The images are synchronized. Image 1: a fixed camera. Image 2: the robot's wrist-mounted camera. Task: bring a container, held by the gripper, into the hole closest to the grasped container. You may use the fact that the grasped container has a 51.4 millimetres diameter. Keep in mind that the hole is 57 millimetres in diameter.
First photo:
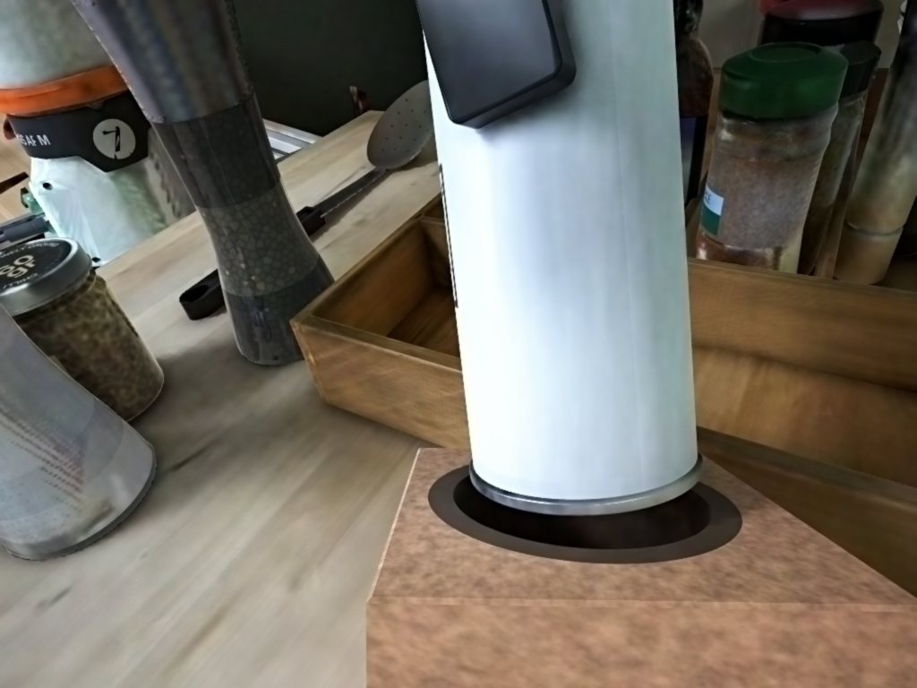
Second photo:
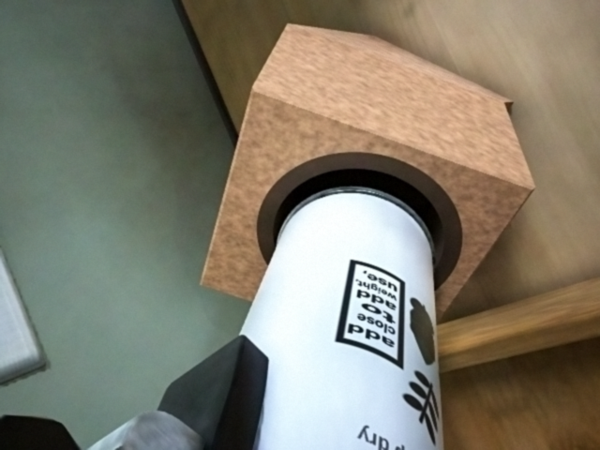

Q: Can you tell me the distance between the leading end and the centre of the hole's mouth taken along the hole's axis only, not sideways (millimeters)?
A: 7.1 mm
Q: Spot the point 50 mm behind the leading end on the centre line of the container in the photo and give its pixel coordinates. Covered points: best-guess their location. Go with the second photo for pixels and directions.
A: (335, 365)
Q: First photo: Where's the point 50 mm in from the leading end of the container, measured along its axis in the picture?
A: (562, 245)
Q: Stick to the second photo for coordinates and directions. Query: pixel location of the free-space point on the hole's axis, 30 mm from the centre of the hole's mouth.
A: (349, 305)
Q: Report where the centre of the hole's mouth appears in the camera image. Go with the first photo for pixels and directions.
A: (576, 495)
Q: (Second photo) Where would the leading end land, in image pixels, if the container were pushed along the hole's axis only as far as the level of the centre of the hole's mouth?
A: (355, 244)
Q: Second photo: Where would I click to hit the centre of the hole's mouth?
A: (356, 242)
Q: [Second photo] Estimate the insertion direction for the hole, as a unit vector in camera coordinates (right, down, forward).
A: [0.15, -0.60, 0.79]
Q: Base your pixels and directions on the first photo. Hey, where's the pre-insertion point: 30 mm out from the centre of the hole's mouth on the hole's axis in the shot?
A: (579, 365)
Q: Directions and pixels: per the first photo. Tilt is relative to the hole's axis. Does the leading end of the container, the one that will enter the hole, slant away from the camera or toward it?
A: away
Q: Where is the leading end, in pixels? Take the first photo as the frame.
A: (581, 465)
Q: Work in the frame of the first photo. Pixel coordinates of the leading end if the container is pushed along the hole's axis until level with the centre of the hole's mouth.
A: (580, 495)
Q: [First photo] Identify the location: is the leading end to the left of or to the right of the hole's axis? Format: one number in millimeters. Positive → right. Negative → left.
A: 0.9
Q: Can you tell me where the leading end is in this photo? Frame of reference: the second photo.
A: (354, 257)
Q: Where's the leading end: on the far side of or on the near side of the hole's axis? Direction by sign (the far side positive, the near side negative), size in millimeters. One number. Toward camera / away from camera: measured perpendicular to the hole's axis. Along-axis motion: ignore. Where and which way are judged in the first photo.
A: 0.2
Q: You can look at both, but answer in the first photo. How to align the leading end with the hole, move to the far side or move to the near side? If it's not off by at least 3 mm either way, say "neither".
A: neither
